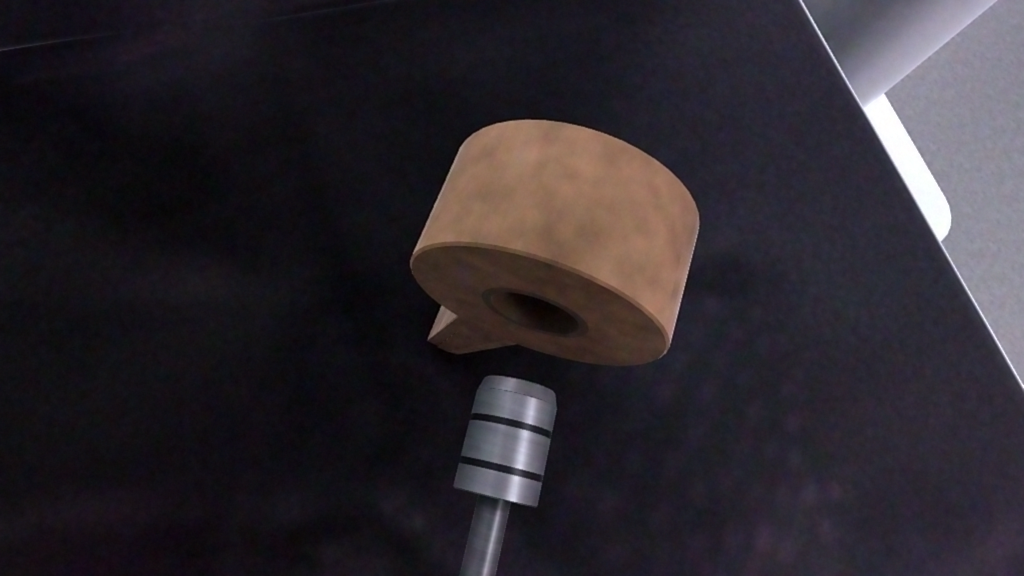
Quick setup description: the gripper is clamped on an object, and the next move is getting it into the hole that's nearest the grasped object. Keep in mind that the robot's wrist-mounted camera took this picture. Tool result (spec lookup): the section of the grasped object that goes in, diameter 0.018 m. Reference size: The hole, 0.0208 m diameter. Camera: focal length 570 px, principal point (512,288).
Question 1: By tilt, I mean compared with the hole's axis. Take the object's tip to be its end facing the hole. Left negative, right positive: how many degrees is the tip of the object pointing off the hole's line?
-6°

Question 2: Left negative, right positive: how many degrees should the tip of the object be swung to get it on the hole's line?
6°

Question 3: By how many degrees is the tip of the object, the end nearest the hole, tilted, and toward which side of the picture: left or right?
6° to the left

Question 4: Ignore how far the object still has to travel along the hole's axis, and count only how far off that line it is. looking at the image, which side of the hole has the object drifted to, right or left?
right

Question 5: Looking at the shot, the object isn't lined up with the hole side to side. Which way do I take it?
Left

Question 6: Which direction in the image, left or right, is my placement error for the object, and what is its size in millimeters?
Right, 2.1 mm

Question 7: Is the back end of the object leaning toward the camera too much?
No

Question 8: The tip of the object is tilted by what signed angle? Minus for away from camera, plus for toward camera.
+2°

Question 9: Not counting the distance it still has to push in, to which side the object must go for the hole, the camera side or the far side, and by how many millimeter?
To the camera side, 5.1 mm.

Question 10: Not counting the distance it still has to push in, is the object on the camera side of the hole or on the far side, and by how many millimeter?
On the far side, 5.1 mm.
